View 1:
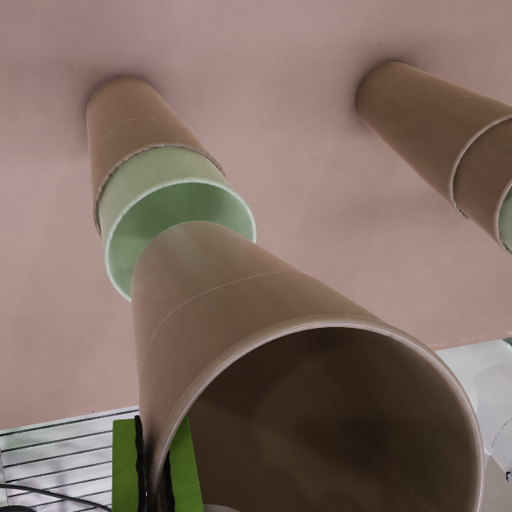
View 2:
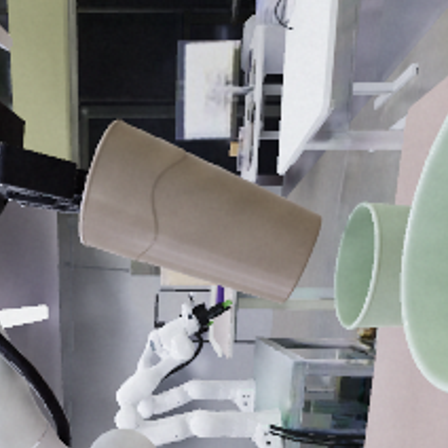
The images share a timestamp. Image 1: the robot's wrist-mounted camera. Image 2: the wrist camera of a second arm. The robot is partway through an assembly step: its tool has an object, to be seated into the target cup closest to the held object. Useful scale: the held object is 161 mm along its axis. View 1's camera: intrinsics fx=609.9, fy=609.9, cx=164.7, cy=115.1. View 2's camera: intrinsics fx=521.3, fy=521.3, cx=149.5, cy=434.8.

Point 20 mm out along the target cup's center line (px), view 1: [191, 270]
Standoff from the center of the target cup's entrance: 37.1 mm
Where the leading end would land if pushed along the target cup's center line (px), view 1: [178, 243]
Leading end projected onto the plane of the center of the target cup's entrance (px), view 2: [352, 261]
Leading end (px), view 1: [195, 284]
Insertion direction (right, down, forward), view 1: [-0.22, -0.38, 0.90]
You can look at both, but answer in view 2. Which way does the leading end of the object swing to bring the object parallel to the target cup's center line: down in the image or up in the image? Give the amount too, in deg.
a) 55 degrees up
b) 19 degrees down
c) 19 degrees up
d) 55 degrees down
c
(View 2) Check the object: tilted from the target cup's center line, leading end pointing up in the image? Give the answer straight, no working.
No
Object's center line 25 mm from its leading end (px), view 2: [270, 249]
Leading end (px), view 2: [302, 261]
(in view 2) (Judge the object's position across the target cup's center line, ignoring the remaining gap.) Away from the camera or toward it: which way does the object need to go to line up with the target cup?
toward
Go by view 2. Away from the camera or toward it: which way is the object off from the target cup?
away
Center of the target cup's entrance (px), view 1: [182, 248]
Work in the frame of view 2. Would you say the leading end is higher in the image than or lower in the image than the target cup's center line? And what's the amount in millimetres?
4.1 mm higher
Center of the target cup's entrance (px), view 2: [353, 267]
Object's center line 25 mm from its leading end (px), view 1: [206, 301]
